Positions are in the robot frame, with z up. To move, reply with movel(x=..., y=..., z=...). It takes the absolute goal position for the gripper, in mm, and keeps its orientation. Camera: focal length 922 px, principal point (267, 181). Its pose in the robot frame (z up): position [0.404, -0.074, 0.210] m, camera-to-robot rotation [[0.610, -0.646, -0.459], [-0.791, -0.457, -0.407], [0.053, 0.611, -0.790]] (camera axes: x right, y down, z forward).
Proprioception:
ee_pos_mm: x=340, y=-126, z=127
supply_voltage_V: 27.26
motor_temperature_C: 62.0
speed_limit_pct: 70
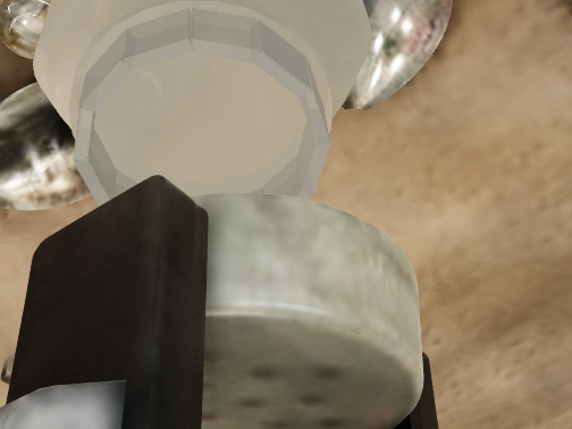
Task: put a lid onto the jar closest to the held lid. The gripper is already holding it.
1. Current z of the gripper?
127 mm

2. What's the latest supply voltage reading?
27.26 V

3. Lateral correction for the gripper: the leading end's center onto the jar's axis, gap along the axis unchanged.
movel(x=342, y=-117, z=127)
